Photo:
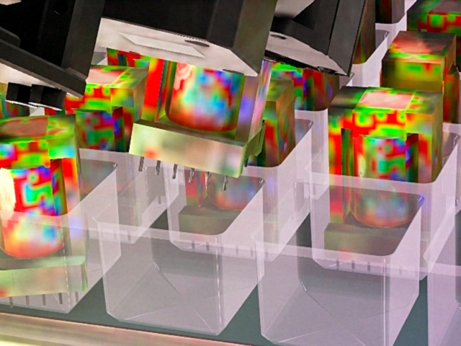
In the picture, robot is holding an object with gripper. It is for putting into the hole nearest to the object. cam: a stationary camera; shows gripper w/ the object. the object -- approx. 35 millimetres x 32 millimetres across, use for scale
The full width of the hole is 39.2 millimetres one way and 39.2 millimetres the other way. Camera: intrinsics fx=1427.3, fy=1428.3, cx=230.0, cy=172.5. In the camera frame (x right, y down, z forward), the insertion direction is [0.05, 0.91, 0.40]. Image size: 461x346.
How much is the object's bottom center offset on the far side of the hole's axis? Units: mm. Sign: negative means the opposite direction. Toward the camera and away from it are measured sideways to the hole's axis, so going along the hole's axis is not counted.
3.9
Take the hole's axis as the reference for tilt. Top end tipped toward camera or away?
away
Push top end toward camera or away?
toward
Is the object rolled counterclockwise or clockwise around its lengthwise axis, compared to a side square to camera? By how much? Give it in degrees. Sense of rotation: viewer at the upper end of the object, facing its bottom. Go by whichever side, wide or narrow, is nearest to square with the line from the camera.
clockwise, 11.2°
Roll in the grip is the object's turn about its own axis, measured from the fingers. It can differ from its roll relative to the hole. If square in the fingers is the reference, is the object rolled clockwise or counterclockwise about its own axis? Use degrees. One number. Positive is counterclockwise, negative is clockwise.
1.8
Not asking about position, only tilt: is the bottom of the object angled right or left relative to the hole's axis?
left
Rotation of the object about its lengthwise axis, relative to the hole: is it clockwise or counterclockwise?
counterclockwise
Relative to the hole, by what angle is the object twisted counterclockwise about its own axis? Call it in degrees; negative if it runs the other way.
7.7
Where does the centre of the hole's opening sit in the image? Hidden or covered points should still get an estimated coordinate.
(180, 198)
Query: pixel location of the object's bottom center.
(194, 168)
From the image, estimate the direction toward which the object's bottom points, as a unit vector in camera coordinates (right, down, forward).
[-0.17, 0.95, 0.26]
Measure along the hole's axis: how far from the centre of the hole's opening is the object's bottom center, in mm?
7.7 mm
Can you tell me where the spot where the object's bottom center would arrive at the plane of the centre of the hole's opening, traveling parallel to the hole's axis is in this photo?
(195, 192)
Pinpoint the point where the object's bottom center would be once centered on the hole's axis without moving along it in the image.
(179, 175)
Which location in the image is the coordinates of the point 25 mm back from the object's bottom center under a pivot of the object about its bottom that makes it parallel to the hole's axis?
(189, 88)
